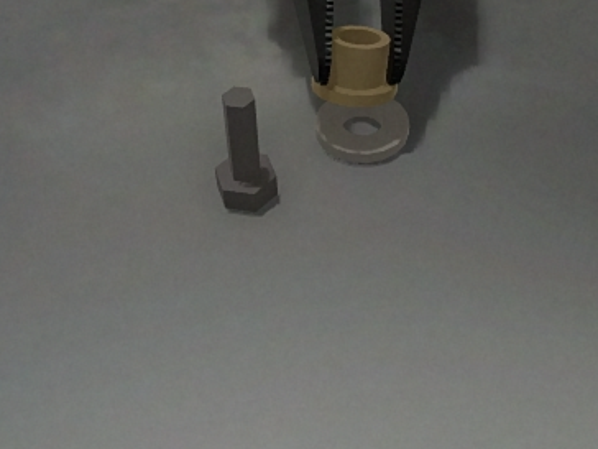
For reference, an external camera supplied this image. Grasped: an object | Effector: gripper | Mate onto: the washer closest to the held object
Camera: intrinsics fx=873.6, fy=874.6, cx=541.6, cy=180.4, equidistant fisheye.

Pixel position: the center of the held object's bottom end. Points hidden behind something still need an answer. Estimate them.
[354, 88]
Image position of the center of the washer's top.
[362, 121]
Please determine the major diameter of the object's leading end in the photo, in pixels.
86
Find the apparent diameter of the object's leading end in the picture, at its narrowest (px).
36
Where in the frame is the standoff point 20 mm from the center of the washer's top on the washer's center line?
[366, 23]
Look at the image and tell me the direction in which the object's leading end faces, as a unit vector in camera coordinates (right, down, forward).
[-0.18, 0.86, 0.48]
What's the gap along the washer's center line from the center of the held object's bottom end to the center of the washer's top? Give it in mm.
7 mm
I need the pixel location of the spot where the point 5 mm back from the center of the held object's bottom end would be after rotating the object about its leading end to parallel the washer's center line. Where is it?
[354, 64]
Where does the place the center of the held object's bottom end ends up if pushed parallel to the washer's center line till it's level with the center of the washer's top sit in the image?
[353, 120]
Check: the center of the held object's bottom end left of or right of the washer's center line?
left
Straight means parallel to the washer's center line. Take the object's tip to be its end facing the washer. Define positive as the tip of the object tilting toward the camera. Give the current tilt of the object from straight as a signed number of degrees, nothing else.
15.2
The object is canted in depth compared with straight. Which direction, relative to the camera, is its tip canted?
Toward the camera
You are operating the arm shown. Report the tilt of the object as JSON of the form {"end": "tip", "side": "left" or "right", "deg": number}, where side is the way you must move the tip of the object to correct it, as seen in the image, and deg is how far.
{"end": "tip", "side": "right", "deg": 3.4}
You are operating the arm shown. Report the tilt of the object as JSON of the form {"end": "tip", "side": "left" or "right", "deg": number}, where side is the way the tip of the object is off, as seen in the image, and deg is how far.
{"end": "tip", "side": "left", "deg": 3.4}
